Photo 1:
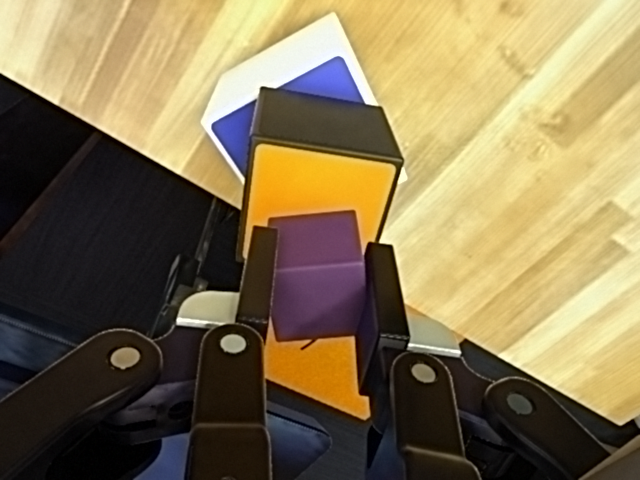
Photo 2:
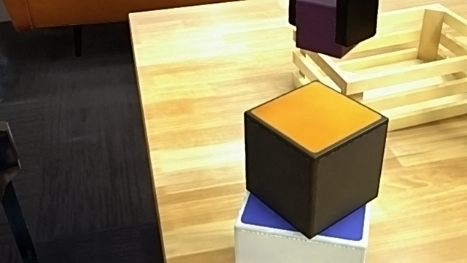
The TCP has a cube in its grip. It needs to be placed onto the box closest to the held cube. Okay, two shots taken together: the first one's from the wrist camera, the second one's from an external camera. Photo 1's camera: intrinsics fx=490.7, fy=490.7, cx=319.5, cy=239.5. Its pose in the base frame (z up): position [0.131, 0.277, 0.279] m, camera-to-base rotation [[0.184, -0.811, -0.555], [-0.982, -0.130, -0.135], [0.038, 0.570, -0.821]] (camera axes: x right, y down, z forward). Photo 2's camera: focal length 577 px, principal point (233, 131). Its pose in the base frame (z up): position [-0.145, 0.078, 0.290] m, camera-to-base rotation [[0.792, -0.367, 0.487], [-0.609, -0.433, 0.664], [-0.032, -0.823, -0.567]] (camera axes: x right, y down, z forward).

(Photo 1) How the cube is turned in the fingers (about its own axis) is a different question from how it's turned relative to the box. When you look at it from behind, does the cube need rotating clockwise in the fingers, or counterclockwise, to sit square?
clockwise

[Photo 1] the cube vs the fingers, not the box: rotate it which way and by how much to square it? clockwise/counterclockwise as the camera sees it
clockwise, 16°

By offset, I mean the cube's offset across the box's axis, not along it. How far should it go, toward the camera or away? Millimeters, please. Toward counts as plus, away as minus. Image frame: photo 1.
-10.6 mm

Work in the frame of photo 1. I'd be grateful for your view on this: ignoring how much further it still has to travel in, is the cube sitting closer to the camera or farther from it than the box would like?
closer

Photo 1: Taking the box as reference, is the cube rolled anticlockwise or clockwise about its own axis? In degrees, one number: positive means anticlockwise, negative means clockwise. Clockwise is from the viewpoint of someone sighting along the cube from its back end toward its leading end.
16

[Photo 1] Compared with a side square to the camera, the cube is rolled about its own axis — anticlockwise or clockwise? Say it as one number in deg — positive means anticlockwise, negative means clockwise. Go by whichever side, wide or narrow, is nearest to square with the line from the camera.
5

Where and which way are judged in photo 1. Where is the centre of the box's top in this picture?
(315, 214)

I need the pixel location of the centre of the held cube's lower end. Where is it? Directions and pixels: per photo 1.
(316, 247)

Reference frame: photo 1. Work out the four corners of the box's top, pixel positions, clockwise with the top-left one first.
(249, 135), (406, 159), (368, 279), (235, 263)

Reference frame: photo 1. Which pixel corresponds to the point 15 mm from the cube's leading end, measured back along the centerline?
(316, 280)

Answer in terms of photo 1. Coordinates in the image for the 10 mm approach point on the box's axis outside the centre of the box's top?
(316, 229)

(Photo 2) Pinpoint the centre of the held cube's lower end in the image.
(329, 44)

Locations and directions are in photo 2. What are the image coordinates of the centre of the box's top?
(315, 114)

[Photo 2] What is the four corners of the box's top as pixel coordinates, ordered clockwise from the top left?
(242, 110), (316, 78), (390, 117), (314, 158)

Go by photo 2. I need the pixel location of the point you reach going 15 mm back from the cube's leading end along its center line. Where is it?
(331, 15)

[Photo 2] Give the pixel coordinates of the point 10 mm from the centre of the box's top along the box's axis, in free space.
(316, 97)

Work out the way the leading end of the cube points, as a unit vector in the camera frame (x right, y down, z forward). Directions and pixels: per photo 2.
[0.05, 0.83, 0.56]

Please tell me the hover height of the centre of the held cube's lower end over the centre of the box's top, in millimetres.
35.6

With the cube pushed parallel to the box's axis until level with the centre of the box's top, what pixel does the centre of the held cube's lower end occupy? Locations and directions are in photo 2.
(325, 105)

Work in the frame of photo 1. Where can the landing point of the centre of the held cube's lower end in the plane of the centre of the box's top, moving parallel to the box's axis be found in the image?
(312, 189)

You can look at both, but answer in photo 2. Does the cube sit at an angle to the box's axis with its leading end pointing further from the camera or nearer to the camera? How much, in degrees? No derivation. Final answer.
0°

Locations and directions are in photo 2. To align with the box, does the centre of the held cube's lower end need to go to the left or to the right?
Left

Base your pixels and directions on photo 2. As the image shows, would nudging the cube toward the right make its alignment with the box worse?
Yes
